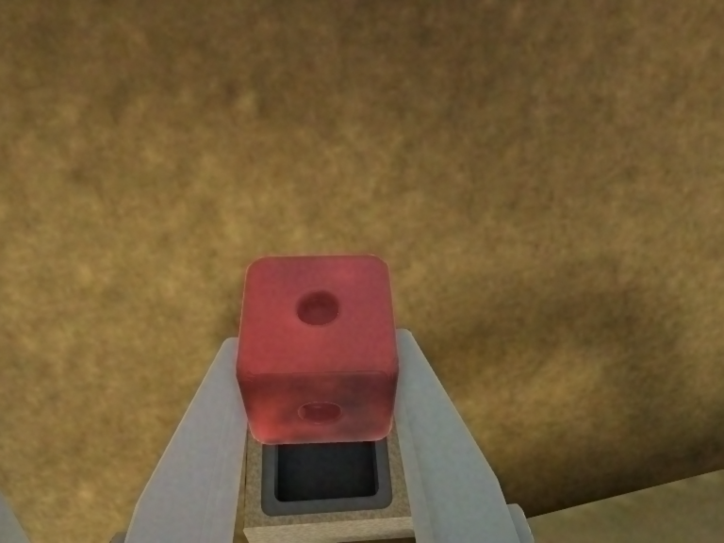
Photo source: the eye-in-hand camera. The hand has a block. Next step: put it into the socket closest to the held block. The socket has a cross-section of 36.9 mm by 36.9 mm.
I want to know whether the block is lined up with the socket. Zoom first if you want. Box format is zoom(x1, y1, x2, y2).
zoom(210, 153, 600, 543)
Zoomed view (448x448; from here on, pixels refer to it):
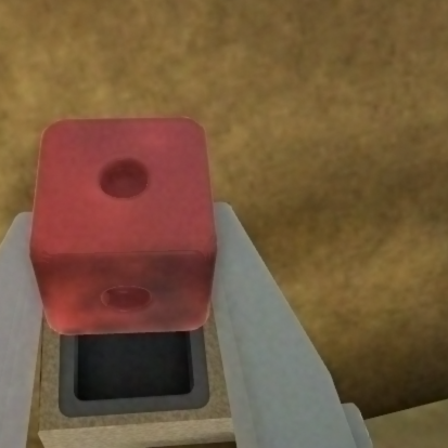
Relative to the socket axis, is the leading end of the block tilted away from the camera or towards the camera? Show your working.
Leading end at (128, 267)
30 mm back along its center line: (124, 186)
If it were straight, that would be at (126, 197)
The difference has a component of 11.1 px away from the camera
At about 4.51 px/mm, that's 11.1 / 4.51 = 2.5 mm
Its tail end leans asin(2.5 / 30) = 5° that way, so its leading end points towards the camera
Answer: Towards
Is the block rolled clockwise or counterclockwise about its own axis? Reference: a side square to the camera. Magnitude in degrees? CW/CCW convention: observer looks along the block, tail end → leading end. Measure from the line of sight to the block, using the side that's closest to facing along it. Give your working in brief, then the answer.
Across its leading end, its midline runs from (55, 269) to (201, 265)
Square to the camera, that would run from (55, 272) to (200, 262)
So it's rolled about 3° clockwise
Answer: 3 degrees clockwise
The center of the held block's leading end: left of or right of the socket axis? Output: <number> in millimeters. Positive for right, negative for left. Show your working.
Leading end at (128, 267), socket at (132, 338)
Gap along the axis ≈ 73.6 mm
Pushed straight in, it lands at (131, 370)
Its miss has a component of 1.4 px left
Scale that way ≈ 3.18 px/mm
Offset = 1.4 / 3.18 = 0.4 mm
Answer: -0.4
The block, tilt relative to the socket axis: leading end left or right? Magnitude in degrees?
1 degree right
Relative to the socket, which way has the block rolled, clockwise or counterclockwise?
Clockwise
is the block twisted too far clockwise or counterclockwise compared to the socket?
clockwise
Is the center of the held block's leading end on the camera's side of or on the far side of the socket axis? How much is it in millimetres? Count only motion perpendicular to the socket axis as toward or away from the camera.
10.4 mm to the camera's side
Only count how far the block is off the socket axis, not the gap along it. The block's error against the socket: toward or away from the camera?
Toward
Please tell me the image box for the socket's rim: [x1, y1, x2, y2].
[73, 281, 195, 401]
